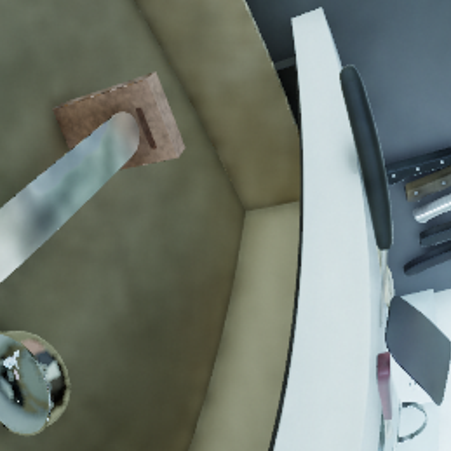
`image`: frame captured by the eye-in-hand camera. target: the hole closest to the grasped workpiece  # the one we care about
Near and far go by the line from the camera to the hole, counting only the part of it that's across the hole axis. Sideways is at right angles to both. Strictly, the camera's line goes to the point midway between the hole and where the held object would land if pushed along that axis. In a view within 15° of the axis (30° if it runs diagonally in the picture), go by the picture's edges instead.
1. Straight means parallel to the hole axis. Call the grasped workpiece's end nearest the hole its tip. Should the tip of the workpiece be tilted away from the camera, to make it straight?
Yes

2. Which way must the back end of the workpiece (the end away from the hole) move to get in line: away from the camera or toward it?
Toward it

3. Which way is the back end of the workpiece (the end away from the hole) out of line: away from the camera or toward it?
Away from the camera

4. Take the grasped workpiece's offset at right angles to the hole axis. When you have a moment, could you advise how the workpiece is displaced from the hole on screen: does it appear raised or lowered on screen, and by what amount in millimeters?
Raised, 7 mm
